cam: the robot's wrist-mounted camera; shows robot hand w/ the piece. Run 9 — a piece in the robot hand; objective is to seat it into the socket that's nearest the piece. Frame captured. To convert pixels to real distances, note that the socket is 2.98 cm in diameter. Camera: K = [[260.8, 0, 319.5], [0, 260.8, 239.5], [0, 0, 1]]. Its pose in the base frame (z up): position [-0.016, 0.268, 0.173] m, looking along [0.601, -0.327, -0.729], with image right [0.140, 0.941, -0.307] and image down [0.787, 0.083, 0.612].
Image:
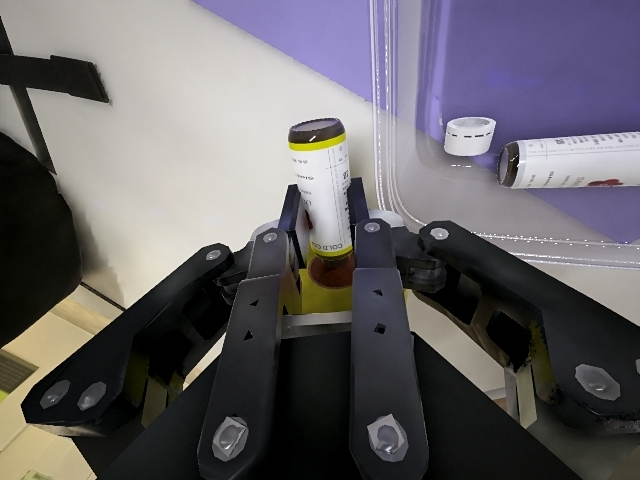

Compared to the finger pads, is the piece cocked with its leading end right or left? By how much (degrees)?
0°

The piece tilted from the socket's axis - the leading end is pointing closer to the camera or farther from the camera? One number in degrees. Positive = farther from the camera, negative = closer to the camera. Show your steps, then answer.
Leading end at [335, 257]
50 mm back along its center line: [322, 171]
If it were straight, that would be at [324, 173]
The difference has a component of 1.7 px farther from the camera
At about 0.9 px/mm, that's 1.7 / 0.9 = 1.9 mm
Its rear end leans asin(1.9 / 50) = 2° that way, so its leading end points closer to the camera
Answer: -2

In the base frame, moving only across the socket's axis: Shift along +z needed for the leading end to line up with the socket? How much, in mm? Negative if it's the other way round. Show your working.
Move right ≈ -0.1 mm, along [0.00, 0.94, -0.35]
Move farther from the camera ≈ -4.0 mm, along [0.00, -0.35, -0.94]
z: -0.1 × -0.35 + -4.0 × -0.94 = 3.8 mm
Answer: 3.8

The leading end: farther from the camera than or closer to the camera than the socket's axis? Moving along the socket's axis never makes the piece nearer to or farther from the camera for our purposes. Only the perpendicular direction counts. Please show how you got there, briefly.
Leading end at [335, 257], socket at [336, 266]
Gap along the axis ≈ 3.2 mm
Pushed straight in, it lands at [336, 261]
Its miss has a component of 4.9 px farther from the camera
Scale that way ≈ 1.23 px/mm
Offset = 4.9 / 1.23 = 4.0 mm
Answer: farther

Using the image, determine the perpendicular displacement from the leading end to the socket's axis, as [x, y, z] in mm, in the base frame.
[0.0, 1.3, 3.8]

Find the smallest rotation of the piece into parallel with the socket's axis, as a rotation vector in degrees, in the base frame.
[0, 2, -2]

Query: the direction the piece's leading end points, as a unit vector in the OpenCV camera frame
[0.16, 0.81, 0.57]

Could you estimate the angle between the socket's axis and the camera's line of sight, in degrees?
47°

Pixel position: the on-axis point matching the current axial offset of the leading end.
[336, 262]
